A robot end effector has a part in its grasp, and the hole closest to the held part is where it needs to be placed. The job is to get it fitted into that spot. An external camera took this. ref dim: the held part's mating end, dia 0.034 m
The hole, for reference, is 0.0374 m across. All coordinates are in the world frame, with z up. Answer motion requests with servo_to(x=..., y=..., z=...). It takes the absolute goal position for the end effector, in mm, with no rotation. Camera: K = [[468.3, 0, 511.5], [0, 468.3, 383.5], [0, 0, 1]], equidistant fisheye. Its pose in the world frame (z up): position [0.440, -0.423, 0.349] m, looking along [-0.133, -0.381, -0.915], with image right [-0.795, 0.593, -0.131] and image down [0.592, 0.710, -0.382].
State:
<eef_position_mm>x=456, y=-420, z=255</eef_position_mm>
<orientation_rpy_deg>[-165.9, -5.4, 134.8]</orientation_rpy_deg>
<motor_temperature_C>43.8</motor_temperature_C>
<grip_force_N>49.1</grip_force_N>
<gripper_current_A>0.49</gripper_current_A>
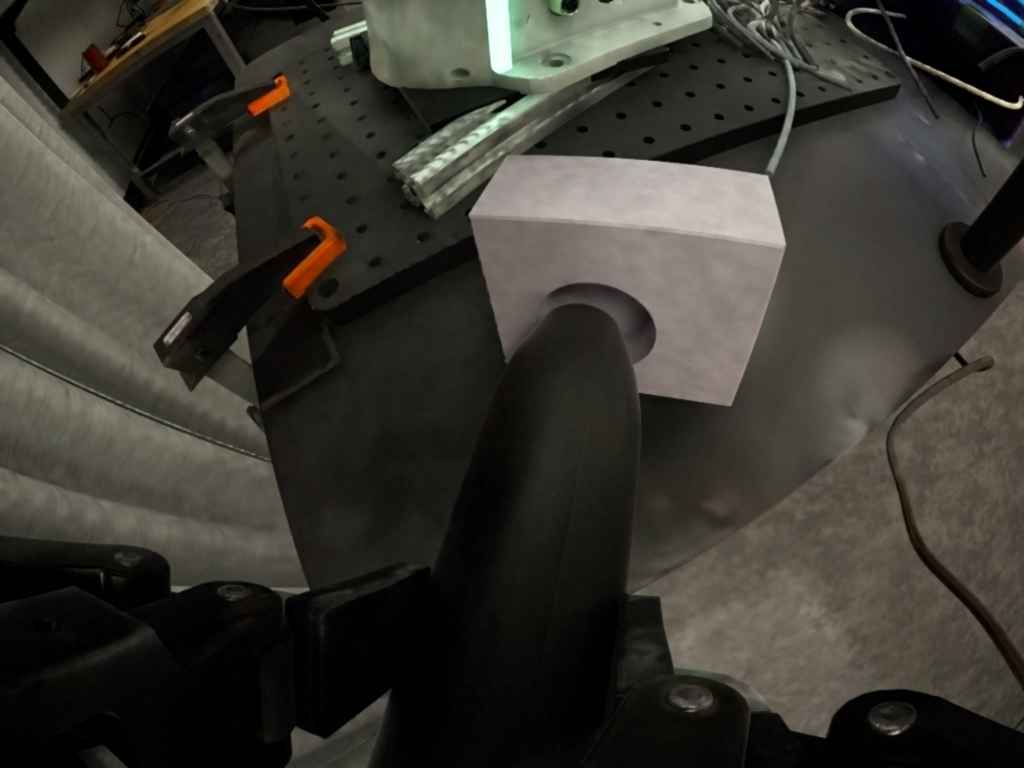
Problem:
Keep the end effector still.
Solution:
servo_to(x=456, y=-420, z=255)
